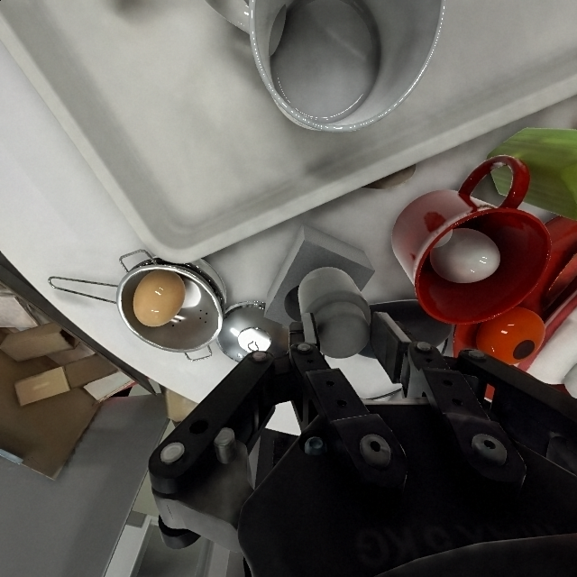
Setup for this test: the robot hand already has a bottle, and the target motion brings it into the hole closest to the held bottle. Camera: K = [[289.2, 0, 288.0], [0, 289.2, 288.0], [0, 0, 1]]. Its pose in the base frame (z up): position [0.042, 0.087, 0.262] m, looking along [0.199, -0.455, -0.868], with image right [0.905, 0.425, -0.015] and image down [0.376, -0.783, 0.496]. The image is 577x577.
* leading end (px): (325, 291)
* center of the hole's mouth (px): (309, 303)
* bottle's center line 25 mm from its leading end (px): (330, 303)
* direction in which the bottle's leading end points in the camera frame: [-0.01, -0.33, 0.94]
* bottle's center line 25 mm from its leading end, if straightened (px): (329, 309)
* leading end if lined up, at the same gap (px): (310, 317)
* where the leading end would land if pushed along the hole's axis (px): (323, 279)

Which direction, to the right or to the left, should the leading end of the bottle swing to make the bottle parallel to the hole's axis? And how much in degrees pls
3° right

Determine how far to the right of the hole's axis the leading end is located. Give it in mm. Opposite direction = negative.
14.9

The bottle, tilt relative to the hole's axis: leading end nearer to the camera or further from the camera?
further

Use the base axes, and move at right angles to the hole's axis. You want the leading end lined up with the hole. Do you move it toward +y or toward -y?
-y

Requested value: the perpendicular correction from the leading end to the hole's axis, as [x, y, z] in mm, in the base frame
[0.7, -27.3, 0.0]

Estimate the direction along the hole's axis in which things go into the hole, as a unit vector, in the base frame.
[0.00, 0.00, -1.00]

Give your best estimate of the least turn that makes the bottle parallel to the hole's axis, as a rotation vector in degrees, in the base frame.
[10, 3, 0]

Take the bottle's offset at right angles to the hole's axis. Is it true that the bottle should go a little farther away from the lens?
Yes
